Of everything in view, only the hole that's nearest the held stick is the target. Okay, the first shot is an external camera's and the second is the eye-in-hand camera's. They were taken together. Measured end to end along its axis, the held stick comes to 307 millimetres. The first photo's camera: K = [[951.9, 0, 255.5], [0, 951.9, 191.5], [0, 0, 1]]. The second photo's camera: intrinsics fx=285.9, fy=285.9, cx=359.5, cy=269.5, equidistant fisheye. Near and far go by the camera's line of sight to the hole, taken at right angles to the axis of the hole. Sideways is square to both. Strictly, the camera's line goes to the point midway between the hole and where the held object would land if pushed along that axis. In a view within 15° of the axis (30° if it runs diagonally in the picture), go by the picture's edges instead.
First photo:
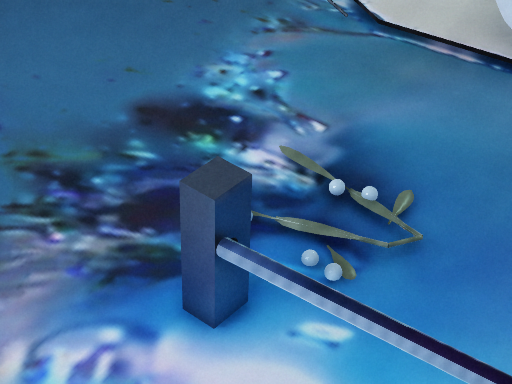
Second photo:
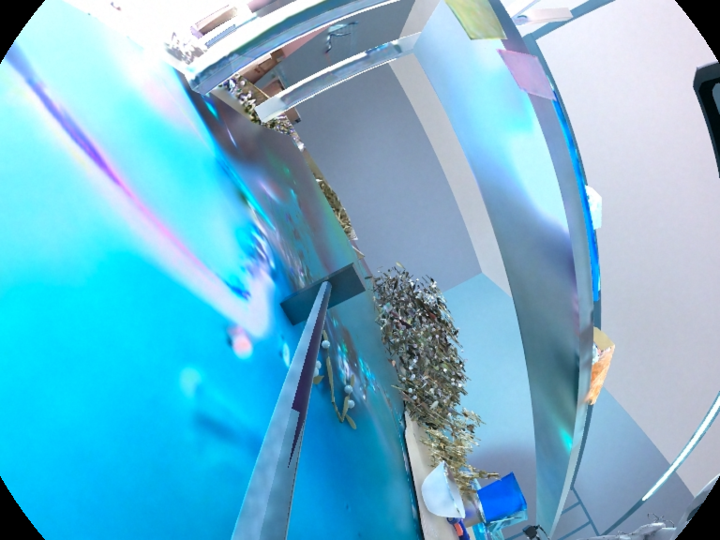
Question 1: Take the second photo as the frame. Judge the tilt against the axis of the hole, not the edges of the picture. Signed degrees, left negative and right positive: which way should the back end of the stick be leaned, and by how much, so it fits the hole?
-3°
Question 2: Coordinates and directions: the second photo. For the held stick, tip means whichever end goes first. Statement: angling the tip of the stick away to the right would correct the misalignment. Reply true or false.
true
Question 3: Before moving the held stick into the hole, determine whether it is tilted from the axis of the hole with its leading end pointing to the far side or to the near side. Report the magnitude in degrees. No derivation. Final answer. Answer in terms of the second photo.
5 degrees to the far side
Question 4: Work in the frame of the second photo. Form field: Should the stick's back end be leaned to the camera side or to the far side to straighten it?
The back end should be leaned 5° to the far side.
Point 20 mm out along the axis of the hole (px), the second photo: (321, 299)
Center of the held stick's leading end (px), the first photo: (223, 246)
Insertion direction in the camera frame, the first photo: [-0.77, -0.41, 0.49]
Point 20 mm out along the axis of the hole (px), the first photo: (260, 266)
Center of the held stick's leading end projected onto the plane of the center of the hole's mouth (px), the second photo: (326, 286)
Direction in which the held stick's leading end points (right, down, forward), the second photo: [-0.05, -0.16, 0.99]
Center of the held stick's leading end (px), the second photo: (326, 286)
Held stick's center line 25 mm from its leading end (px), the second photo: (324, 292)
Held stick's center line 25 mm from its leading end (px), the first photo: (261, 265)
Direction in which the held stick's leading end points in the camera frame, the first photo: [-0.76, -0.34, 0.55]
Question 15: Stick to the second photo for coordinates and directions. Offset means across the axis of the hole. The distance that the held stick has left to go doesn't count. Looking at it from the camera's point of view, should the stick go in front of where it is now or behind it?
behind
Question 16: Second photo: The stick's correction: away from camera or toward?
Away from the camera.
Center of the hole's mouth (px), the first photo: (229, 248)
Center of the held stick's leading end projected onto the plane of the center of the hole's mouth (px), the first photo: (222, 246)
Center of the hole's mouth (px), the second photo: (324, 293)
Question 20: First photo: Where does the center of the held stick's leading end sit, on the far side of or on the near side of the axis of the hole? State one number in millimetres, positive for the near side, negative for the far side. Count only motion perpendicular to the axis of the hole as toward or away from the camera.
8
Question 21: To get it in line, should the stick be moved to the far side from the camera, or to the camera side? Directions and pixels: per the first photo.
To the far side from the camera, 8 mm.
